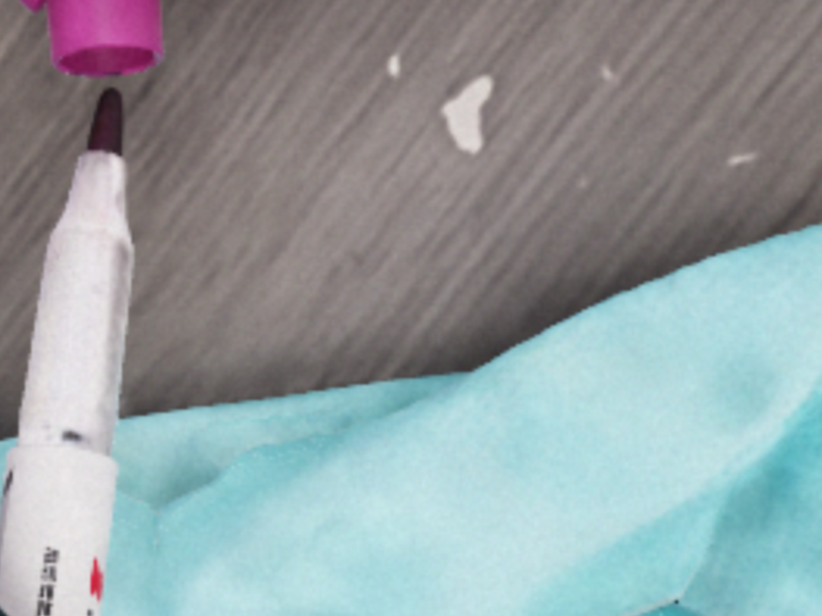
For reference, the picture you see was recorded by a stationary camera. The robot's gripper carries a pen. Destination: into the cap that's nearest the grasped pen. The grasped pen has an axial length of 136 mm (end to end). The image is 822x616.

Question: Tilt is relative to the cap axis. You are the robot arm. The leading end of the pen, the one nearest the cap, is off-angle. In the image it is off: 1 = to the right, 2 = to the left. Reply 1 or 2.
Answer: 1
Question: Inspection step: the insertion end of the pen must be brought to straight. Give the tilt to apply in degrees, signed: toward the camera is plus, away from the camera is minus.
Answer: 11°
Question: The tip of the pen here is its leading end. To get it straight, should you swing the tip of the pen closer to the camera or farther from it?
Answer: closer
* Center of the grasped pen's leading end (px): (112, 88)
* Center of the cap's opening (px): (107, 61)
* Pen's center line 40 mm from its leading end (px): (58, 496)
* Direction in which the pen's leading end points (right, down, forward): [0.11, -0.96, 0.25]
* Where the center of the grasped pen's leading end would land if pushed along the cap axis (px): (110, 60)
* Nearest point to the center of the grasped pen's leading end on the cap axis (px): (110, 89)
